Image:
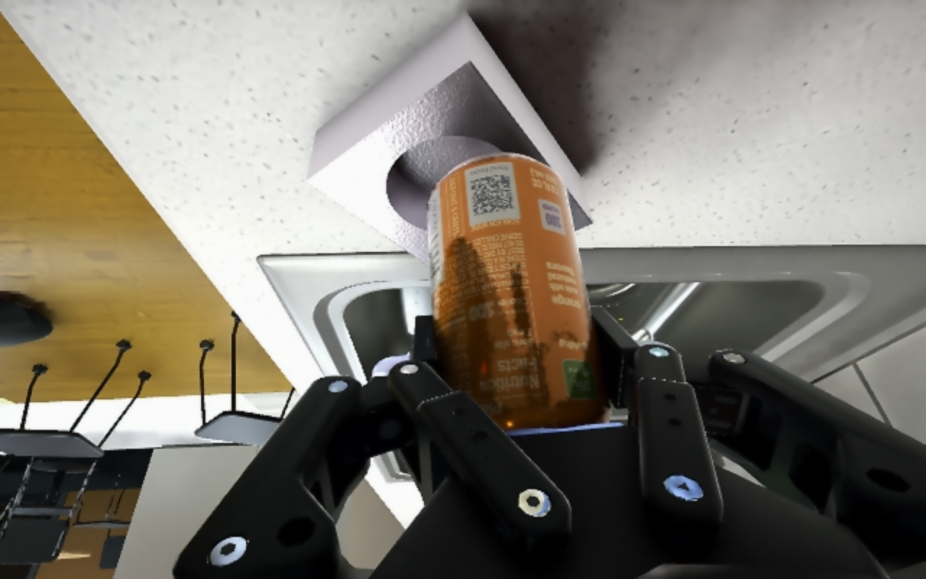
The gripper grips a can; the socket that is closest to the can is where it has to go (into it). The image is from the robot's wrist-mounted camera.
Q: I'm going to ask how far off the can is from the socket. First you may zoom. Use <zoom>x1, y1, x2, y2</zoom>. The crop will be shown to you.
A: <zoom>200, 0, 740, 540</zoom>
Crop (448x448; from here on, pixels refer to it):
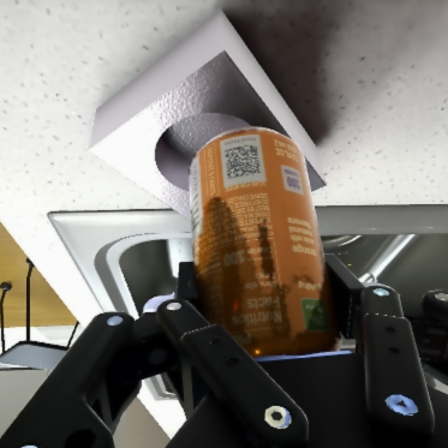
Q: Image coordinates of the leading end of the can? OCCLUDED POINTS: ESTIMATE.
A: (244, 156)
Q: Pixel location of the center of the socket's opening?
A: (210, 158)
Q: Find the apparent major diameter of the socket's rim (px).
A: 111 px
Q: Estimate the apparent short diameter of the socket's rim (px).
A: 81 px
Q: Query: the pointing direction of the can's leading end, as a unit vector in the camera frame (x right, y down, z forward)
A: [-0.07, -0.91, 0.40]
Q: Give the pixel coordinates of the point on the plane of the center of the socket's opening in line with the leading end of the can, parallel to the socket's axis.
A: (242, 138)
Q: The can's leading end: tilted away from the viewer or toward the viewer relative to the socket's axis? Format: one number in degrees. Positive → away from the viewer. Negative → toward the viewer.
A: -9
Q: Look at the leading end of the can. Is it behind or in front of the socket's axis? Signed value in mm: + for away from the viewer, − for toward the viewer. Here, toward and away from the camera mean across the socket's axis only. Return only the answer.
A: -12
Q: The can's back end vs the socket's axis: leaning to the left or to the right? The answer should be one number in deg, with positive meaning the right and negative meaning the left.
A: 1
